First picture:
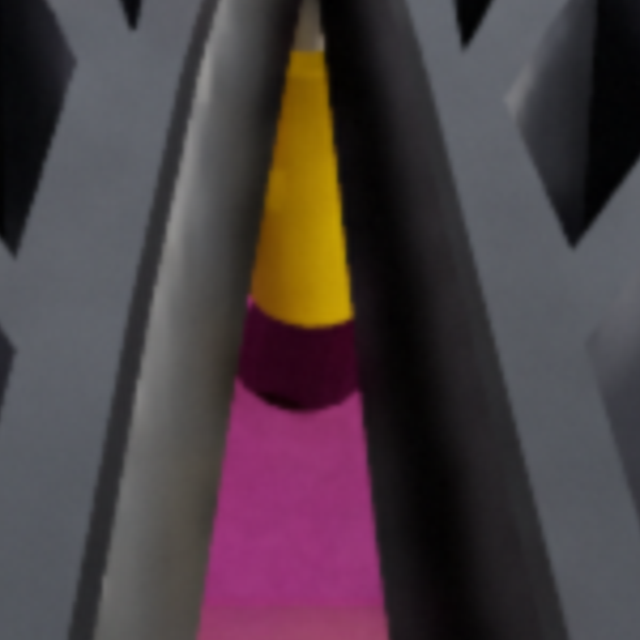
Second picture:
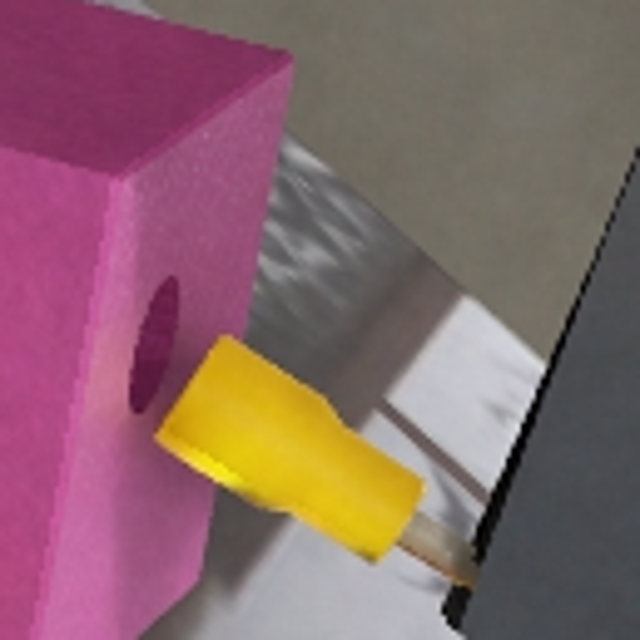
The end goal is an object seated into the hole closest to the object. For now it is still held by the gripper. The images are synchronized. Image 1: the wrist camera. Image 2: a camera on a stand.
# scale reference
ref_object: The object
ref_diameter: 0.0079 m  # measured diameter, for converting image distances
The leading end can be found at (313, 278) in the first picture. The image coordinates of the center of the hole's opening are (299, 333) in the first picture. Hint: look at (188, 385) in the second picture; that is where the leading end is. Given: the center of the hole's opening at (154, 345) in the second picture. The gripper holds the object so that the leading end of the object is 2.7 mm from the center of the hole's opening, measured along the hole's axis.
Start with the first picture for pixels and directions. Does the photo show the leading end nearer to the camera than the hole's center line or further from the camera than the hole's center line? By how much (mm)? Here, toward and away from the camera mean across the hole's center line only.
2 mm further

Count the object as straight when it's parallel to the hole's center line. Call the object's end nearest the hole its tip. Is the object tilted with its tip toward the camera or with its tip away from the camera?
It's tilted 19° with its tip toward the camera.

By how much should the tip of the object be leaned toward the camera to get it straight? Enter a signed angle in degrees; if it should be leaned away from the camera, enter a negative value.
-19°
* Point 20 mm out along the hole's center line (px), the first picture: (348, 138)
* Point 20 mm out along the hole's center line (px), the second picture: (461, 427)
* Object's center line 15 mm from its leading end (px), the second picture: (392, 518)
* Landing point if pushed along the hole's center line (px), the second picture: (146, 375)
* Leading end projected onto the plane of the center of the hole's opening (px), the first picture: (306, 302)

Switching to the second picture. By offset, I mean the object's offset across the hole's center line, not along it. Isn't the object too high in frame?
No

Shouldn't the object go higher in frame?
Yes
